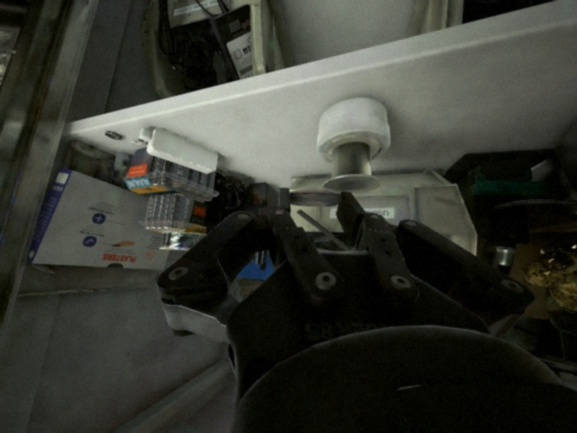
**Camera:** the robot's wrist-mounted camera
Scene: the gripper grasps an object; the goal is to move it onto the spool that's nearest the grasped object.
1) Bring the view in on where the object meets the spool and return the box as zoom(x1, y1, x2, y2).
zoom(190, 70, 440, 320)
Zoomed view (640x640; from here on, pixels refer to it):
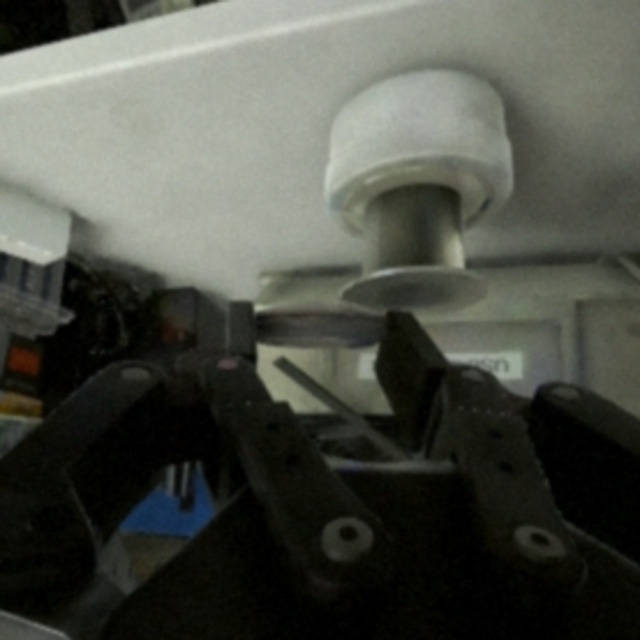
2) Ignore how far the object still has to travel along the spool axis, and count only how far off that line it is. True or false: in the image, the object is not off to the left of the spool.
False
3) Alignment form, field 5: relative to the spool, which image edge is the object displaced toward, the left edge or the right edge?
Left edge
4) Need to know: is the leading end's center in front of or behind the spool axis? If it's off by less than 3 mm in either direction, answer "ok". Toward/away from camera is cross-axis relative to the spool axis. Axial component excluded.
In front
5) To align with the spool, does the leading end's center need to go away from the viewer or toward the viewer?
Away
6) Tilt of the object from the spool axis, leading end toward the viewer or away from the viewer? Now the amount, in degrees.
Toward, 9 deg
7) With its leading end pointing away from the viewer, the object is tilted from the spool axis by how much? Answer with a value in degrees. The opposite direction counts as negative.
-9
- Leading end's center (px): (317, 306)
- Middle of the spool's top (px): (411, 297)
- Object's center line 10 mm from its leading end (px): (316, 339)
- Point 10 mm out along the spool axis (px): (411, 328)
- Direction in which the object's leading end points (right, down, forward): [0.03, -1.00, 0.04]
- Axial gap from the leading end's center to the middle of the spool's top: 5.6 mm
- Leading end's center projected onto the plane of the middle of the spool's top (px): (317, 289)
